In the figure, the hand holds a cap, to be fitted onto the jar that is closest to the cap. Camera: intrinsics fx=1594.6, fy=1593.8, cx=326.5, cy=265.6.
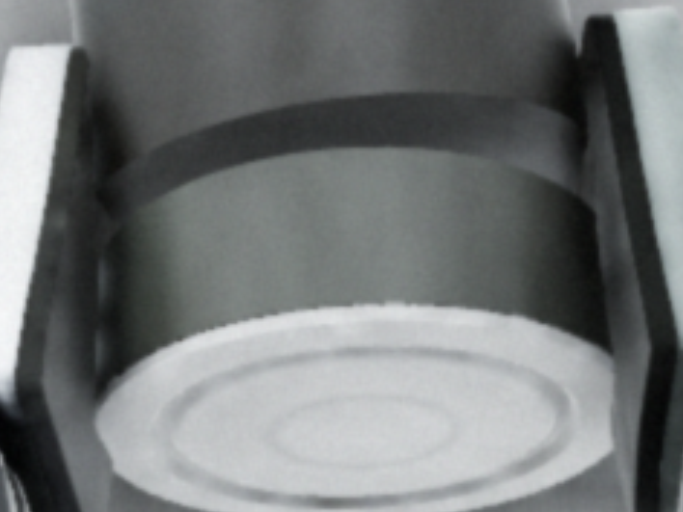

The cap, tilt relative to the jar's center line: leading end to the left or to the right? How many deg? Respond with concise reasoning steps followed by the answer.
Leading end at [355, 283]
10 mm back along its center line: [362, 400]
If it were straight, that would be at [372, 407]
The difference has a component of 9.5 px to the left
At about 13.03 px/mm, that's 9.5 / 13.03 = 0.7 mm
Its back end leans asin(0.7 / 10) = 4° that way, so its leading end points to the right
So: Right, 4°
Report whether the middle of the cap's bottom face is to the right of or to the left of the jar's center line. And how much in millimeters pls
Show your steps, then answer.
Leading end at [355, 283], jar at [342, 196]
Gap along the axis ≈ 7.2 mm
Pushed straight on, it lands at [344, 199]
Its miss has a component of 1.0 px to the right
Scale that way ≈ 12.47 px/mm
Offset = 1.0 / 12.47 = 0.1 mm
So: Right, 0.1 mm
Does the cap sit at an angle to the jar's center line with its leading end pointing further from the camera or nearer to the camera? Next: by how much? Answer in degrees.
Further, 11°
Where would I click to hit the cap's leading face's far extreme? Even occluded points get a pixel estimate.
[366, 385]
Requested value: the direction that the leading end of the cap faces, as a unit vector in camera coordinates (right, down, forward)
[-0.04, -0.88, 0.46]
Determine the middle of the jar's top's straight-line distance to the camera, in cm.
12.8 cm
